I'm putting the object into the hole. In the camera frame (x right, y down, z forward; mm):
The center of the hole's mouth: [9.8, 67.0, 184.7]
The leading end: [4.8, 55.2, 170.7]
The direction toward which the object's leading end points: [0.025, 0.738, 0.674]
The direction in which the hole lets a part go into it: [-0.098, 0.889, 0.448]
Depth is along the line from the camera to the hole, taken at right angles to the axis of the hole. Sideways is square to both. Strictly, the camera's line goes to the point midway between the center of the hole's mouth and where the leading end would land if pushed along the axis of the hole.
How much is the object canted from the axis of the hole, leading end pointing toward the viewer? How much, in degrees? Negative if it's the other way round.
-17

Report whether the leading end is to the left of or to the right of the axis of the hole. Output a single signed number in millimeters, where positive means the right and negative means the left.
-5

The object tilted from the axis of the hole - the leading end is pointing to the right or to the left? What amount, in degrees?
Right, 4°

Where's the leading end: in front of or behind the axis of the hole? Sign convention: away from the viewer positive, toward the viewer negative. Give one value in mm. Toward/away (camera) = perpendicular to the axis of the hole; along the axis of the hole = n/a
-8
